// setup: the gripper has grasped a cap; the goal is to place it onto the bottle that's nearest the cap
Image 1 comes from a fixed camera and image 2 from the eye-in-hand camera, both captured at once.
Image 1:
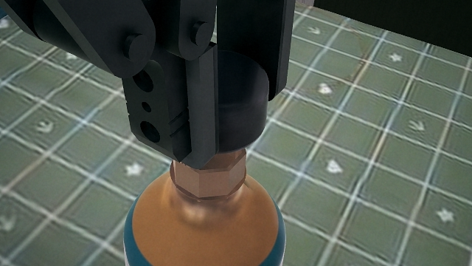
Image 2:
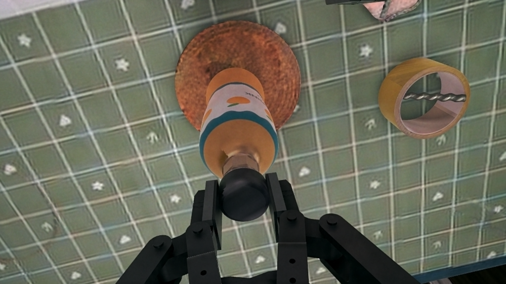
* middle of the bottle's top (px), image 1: (208, 145)
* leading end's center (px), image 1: (216, 123)
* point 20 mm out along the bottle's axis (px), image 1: (211, 99)
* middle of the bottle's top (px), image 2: (241, 179)
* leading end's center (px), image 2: (243, 185)
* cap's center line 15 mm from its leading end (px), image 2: (244, 201)
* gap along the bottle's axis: 12.4 mm
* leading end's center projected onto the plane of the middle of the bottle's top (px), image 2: (242, 175)
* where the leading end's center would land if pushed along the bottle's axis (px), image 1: (215, 151)

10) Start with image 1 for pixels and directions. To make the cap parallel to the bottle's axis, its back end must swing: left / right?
right

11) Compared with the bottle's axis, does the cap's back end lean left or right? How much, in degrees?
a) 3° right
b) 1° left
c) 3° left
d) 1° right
c

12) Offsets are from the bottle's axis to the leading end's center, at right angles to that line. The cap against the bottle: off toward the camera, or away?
toward the camera

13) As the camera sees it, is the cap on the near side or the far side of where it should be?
the near side

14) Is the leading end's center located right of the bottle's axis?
yes

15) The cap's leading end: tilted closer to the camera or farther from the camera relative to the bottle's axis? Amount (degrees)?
closer, 3°

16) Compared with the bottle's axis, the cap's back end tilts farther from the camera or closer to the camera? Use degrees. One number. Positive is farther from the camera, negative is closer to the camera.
3

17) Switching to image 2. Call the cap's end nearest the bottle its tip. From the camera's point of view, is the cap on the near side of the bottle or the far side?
The near side.

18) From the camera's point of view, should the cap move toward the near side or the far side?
Toward the far side.
